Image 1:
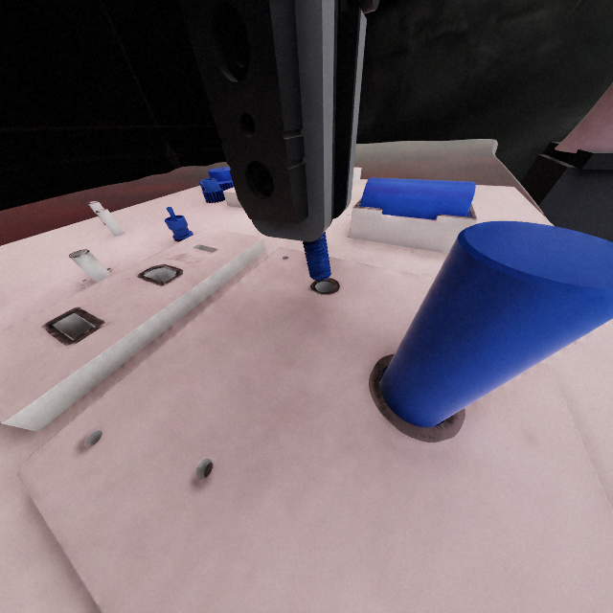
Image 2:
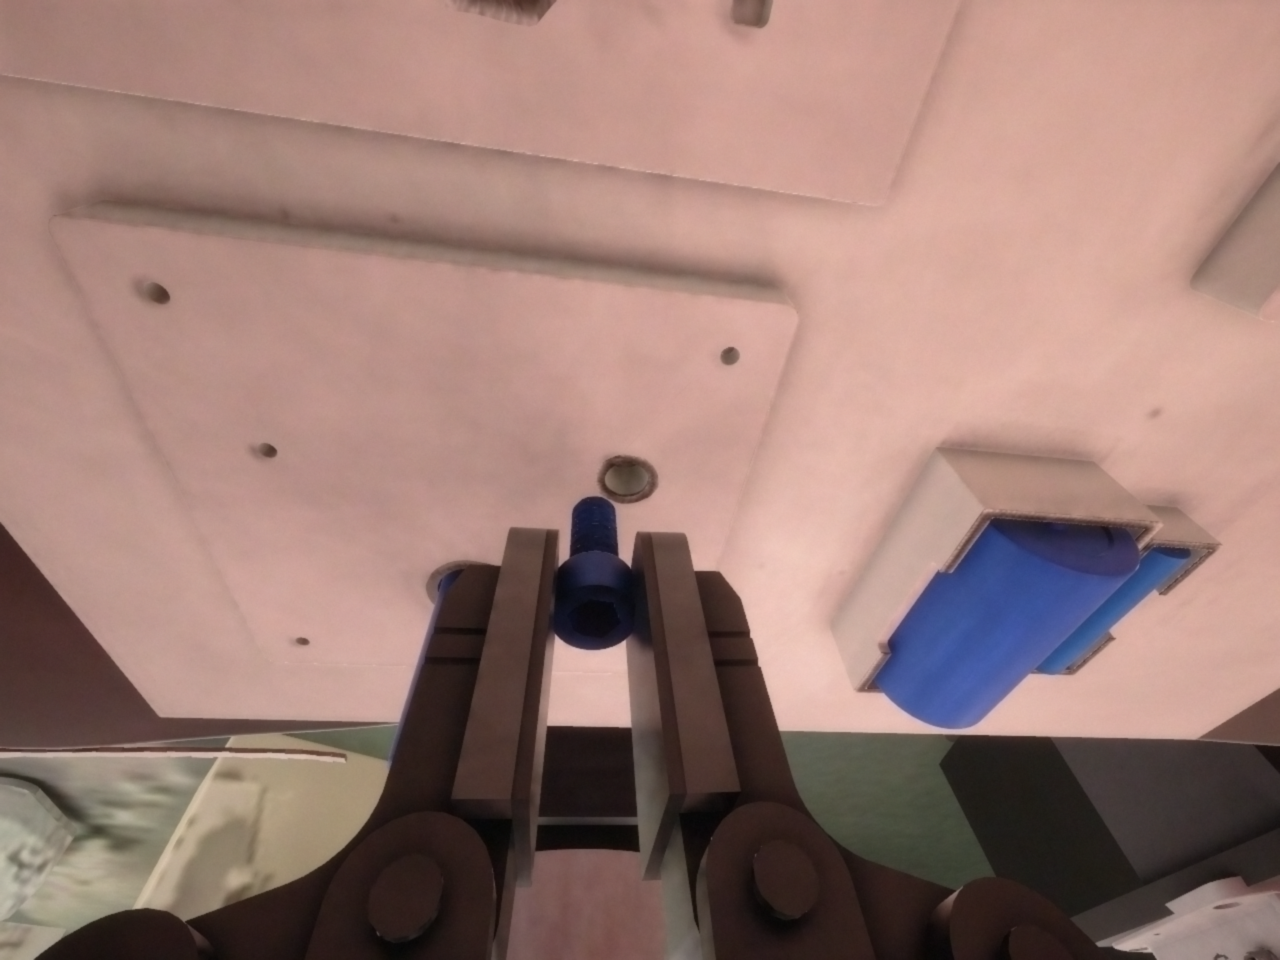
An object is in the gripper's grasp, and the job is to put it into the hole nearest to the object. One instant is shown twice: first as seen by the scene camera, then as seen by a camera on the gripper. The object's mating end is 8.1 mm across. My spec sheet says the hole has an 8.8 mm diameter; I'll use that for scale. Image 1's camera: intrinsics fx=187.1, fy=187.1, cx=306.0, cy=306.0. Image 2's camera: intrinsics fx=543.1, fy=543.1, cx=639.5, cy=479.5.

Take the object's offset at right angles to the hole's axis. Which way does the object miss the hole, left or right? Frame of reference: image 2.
left

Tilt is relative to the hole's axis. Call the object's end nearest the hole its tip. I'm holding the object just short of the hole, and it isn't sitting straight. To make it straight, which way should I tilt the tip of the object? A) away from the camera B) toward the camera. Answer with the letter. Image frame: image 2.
B

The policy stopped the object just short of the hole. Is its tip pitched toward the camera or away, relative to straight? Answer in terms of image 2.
Its tip is pitched away from the camera.
